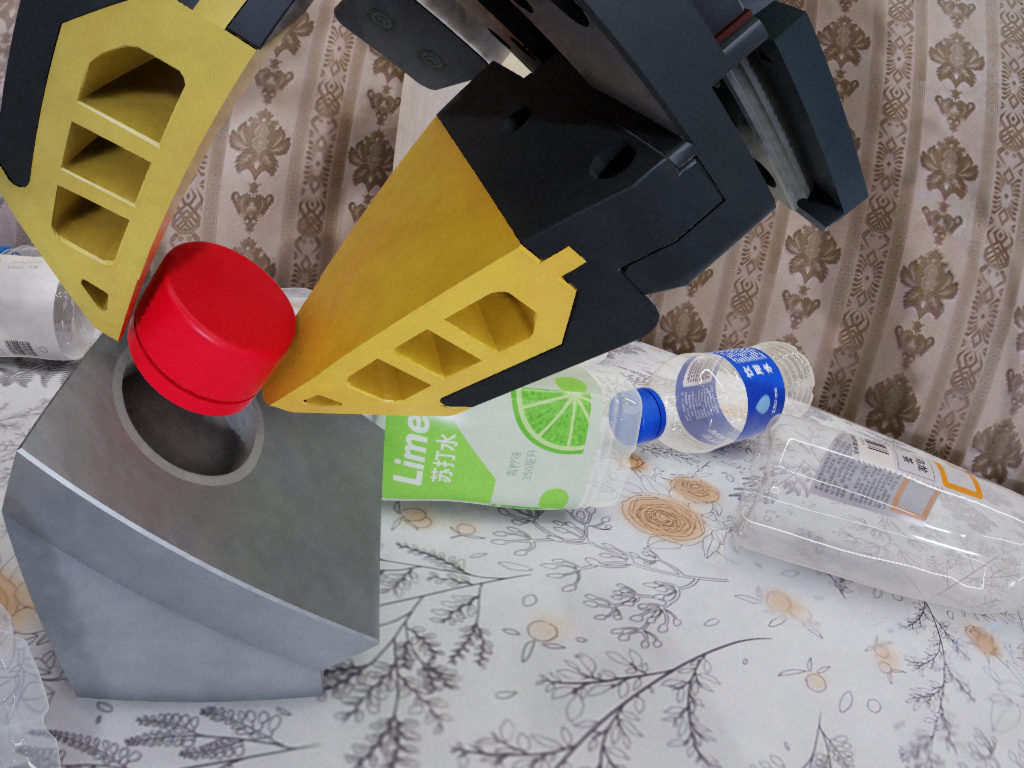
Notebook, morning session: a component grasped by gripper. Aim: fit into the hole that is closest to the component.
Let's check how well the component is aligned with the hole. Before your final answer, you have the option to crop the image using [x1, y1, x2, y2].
[0, 230, 360, 590]
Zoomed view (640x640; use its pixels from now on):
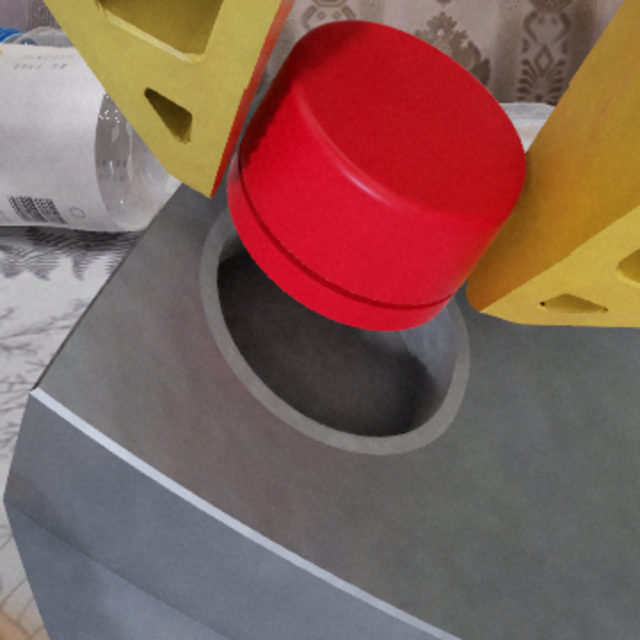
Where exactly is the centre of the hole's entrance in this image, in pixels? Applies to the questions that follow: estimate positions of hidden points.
[343, 310]
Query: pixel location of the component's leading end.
[346, 222]
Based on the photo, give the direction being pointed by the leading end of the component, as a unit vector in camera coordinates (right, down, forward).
[-0.72, 0.62, 0.31]
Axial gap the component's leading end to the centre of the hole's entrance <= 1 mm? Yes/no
no
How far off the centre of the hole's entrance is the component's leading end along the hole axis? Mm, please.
8.5 mm
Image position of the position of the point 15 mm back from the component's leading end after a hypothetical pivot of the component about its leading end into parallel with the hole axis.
[415, 131]
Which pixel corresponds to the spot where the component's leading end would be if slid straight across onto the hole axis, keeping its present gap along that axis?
[377, 266]
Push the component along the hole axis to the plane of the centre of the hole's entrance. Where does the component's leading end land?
[314, 267]
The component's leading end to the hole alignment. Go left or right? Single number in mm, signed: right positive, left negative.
5.7
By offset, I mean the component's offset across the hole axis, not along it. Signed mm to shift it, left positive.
-5.7 mm
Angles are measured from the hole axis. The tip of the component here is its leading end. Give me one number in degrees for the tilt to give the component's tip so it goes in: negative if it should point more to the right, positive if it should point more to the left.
+3°
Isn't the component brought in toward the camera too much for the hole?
No
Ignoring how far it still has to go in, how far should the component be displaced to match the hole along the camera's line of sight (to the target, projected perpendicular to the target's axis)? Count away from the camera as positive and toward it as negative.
-2.4 mm
